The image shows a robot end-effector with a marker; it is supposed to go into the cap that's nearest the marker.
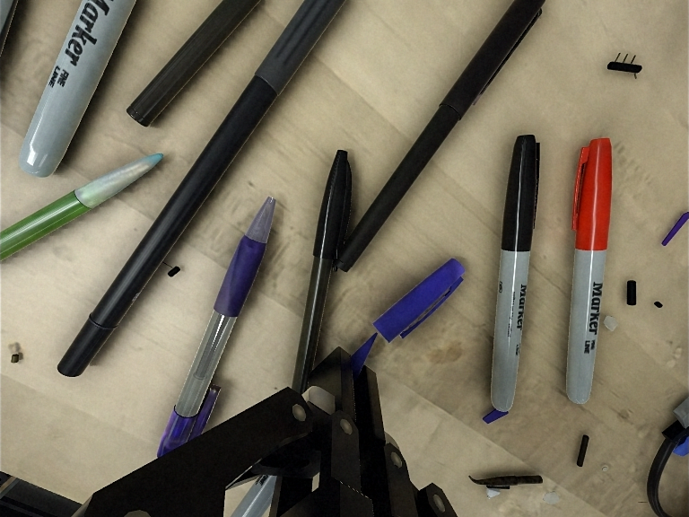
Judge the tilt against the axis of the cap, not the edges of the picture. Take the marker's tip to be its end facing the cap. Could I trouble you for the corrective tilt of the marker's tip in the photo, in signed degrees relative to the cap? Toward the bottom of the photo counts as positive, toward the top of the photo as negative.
+13°
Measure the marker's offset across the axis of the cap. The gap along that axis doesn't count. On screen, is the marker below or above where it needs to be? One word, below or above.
above
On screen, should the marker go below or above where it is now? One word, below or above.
below
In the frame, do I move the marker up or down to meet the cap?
down
